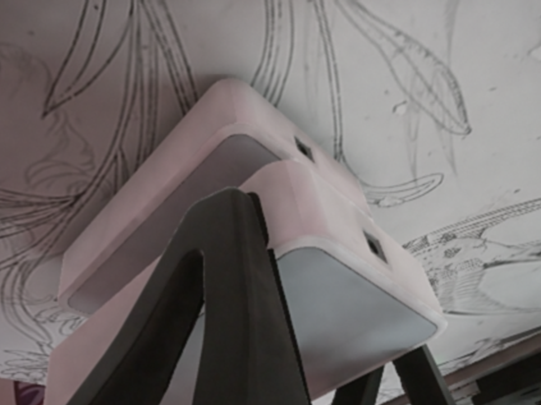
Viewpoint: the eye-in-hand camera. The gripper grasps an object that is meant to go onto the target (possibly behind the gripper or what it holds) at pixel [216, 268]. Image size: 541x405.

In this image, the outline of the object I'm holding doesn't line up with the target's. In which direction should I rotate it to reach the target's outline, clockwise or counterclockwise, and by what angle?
Counterclockwise, 2°.

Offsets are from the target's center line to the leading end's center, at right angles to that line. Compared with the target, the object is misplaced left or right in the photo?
Right

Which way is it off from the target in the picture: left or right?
Right

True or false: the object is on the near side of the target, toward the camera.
True

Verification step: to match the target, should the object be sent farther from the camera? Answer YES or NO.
YES

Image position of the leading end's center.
(237, 311)

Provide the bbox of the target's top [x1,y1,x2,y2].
[47, 109, 385, 352]

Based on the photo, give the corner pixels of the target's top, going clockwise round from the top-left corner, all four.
(236, 109), (385, 228), (204, 352), (47, 307)

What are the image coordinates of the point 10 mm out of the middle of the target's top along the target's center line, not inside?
(218, 291)

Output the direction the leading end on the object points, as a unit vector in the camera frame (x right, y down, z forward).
[-0.21, -0.82, 0.53]

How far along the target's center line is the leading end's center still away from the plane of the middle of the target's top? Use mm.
25.5 mm

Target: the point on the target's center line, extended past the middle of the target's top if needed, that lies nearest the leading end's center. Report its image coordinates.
(222, 330)

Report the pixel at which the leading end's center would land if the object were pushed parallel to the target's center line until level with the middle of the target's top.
(228, 247)
